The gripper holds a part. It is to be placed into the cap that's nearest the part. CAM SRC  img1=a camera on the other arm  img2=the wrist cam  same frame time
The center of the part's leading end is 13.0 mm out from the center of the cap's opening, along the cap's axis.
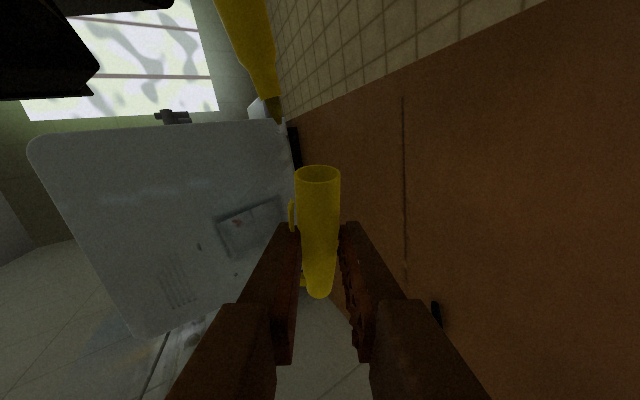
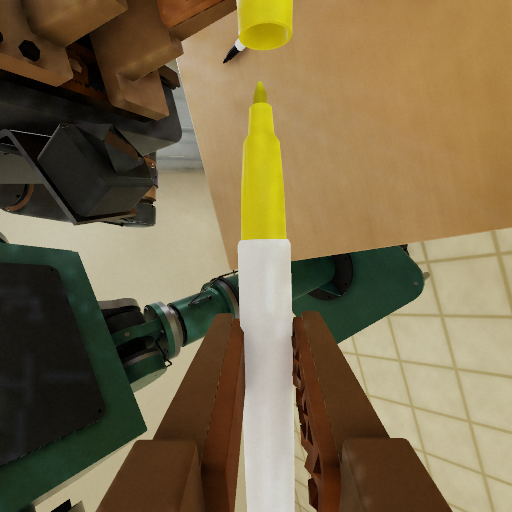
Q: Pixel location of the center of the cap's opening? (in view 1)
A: [317, 173]

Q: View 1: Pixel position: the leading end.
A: [279, 124]

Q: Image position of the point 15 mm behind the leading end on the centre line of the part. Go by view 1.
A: [256, 51]

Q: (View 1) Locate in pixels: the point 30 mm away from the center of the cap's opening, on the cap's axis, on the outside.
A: [314, 35]

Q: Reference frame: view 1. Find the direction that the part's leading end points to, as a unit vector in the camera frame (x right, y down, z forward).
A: [0.24, 0.86, 0.46]

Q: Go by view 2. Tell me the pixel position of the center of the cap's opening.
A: [265, 36]

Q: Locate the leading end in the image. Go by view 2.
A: [259, 82]

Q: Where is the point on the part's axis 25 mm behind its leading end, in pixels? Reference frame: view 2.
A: [262, 192]

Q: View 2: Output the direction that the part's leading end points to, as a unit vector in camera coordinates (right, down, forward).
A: [-0.03, -1.00, -0.01]

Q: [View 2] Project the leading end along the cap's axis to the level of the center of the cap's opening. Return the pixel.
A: [257, 14]

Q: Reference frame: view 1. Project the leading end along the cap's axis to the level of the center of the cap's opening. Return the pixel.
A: [285, 172]

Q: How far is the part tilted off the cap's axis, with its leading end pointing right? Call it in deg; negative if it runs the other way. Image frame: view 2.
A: 0

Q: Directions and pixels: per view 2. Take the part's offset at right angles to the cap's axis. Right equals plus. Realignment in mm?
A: 2 mm

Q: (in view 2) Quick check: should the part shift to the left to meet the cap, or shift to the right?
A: It should shift to the right.

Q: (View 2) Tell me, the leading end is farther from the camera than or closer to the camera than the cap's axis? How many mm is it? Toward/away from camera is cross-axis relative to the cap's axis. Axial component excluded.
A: 9 mm closer

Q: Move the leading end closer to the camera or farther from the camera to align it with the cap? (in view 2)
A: farther

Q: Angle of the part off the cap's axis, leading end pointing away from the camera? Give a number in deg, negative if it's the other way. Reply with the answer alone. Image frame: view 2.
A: 14

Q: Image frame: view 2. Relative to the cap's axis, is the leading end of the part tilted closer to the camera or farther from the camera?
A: farther
